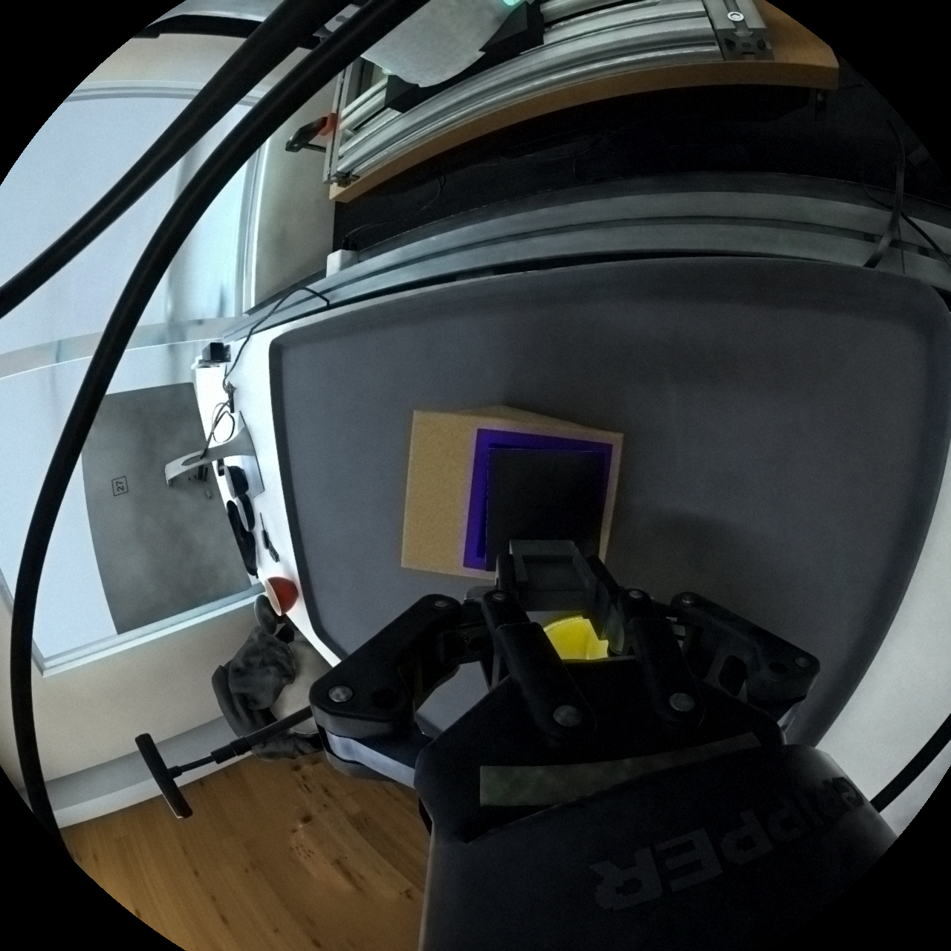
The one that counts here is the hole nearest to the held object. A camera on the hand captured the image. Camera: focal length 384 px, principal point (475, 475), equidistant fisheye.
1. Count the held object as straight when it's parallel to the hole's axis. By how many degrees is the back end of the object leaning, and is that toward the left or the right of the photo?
3°, toward the right.
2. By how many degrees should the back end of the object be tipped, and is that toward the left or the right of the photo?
3°, toward the left.
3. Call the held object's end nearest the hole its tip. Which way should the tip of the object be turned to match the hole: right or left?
Right
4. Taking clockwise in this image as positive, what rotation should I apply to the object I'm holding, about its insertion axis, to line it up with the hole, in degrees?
+5°
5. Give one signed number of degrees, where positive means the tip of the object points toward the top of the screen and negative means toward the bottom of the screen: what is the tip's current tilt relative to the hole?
4
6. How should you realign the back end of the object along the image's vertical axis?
Tilt it up
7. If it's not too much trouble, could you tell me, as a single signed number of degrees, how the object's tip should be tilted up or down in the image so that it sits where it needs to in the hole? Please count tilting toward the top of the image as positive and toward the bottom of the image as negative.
-4°
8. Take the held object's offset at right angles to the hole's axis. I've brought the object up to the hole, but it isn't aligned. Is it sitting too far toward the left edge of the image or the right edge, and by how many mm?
The right edge, 2.2 mm
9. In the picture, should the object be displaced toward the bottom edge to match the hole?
Yes
